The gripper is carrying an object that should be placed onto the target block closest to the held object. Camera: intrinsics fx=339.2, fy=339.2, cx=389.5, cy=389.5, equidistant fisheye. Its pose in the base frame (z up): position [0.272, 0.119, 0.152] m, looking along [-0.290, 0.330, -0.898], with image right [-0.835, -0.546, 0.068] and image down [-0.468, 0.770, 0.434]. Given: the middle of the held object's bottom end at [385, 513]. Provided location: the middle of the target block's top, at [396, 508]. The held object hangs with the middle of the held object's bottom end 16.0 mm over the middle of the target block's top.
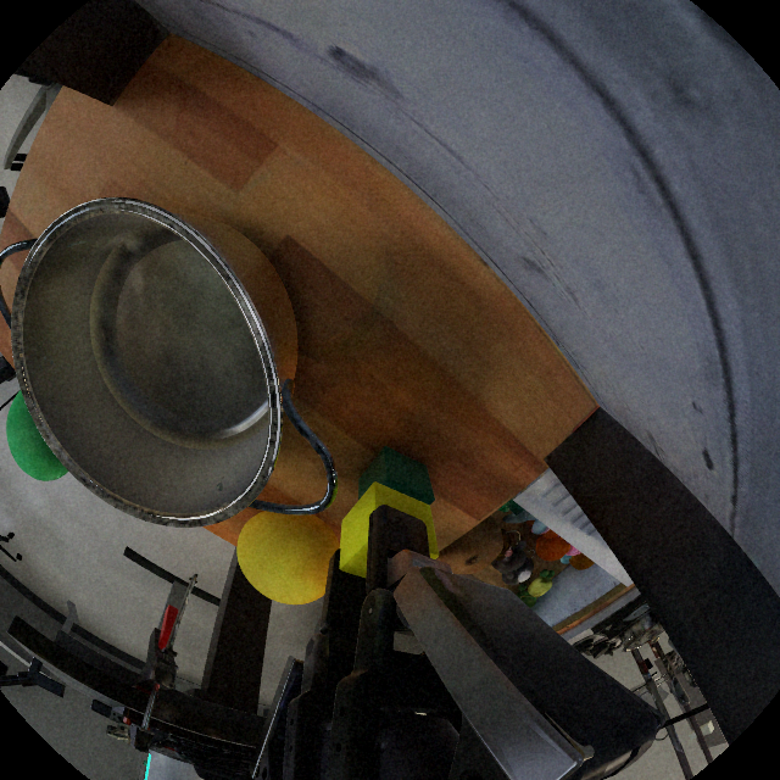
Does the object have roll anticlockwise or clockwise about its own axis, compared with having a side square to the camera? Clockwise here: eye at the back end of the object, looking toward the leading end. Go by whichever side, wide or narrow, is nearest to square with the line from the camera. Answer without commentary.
clockwise

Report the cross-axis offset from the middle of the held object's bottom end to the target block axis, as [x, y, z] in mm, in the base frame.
[-13.1, 8.0, 0.0]
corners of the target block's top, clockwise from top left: [388, 479], [436, 500], [403, 533], [357, 515]

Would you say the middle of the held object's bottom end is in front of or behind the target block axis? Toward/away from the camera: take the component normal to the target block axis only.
in front
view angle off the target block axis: 46 deg
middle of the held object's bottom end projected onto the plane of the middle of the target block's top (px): [383, 489]

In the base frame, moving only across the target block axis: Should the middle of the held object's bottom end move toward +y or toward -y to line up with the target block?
+y
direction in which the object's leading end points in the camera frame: [-0.04, -0.43, 0.90]

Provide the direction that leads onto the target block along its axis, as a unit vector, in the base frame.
[0.00, 0.00, -1.00]

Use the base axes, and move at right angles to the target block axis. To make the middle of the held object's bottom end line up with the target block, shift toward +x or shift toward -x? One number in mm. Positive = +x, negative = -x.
-13.1
